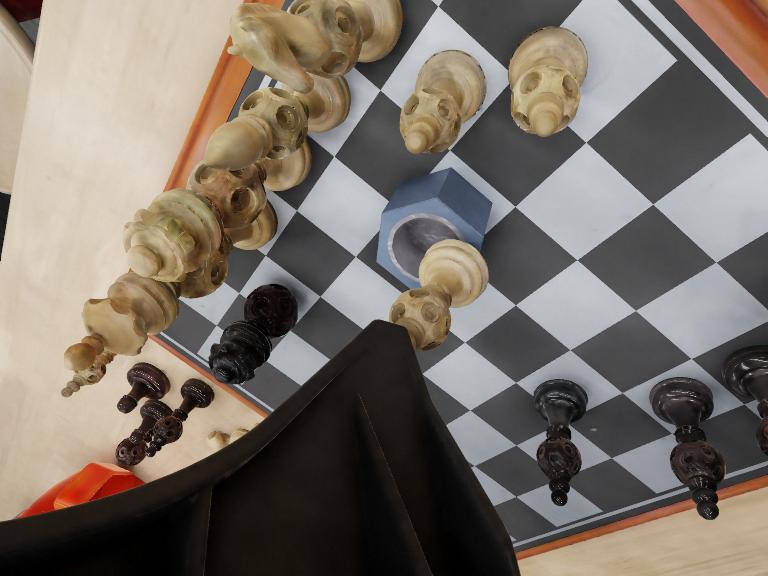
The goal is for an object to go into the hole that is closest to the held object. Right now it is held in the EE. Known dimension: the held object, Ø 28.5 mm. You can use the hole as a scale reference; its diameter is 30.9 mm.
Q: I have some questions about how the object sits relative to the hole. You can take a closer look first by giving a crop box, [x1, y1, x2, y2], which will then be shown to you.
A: [380, 170, 620, 410]
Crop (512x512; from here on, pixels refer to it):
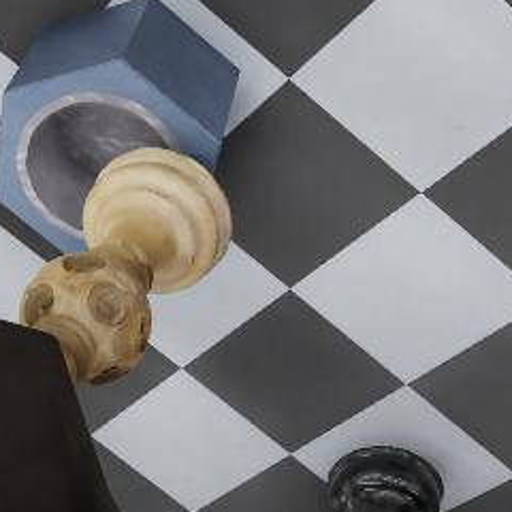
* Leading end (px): (161, 215)
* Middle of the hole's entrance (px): (100, 172)
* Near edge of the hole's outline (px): (122, 106)
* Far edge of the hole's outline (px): (79, 231)
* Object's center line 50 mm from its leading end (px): (62, 341)
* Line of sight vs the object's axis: 30.0 degrees
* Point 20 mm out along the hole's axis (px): (76, 225)
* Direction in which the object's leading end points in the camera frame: [0.43, -0.42, 0.80]
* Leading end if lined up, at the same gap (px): (92, 189)
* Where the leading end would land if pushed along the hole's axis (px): (167, 197)
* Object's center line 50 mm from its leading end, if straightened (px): (107, 384)

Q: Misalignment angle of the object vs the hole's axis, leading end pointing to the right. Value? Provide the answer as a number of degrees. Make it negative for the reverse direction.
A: +10.5

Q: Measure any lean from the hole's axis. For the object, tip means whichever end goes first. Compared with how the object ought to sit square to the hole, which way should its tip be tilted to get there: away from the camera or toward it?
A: Toward it

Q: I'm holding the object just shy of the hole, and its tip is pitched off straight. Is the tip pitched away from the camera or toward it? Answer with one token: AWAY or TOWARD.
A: AWAY

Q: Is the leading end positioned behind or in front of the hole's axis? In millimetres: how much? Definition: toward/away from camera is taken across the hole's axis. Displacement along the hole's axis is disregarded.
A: 0 mm
